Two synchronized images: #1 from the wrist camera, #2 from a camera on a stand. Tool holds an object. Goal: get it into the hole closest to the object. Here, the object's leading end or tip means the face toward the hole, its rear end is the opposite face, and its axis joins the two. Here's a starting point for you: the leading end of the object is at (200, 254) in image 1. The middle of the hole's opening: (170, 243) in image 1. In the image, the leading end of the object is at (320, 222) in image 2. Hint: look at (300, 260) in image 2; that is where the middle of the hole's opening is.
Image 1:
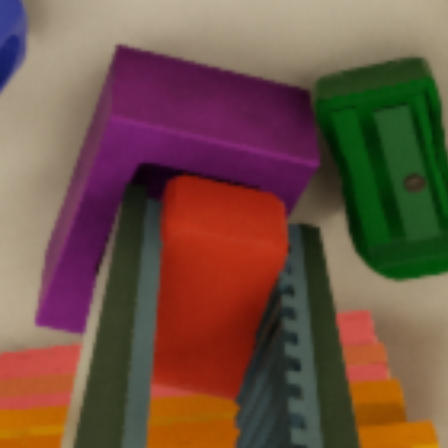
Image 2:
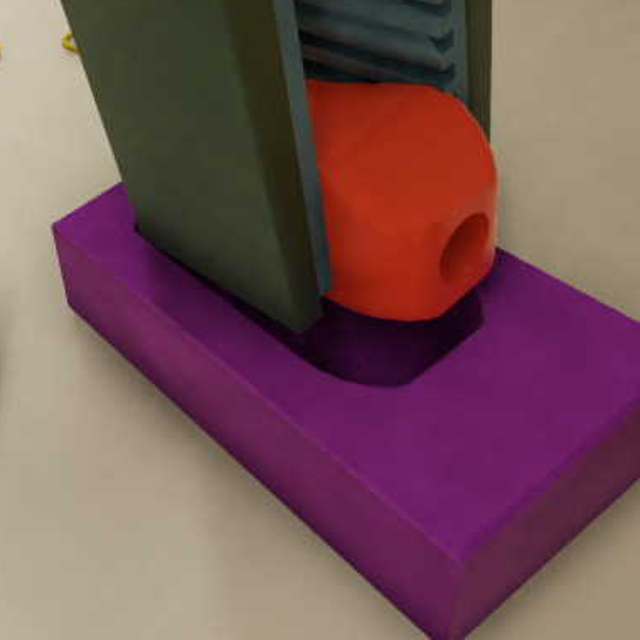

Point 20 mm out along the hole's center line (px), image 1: (168, 355)
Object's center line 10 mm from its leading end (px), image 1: (199, 306)
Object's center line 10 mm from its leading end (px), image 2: (314, 158)
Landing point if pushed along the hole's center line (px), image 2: (320, 234)
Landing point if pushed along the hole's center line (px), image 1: (200, 244)
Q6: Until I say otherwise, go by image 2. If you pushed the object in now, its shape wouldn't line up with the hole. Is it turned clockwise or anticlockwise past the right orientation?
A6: It's turned anticlockwise past it.
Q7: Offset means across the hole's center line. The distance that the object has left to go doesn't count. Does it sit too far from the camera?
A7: Yes.
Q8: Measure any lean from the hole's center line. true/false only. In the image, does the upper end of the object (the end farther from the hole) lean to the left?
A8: true
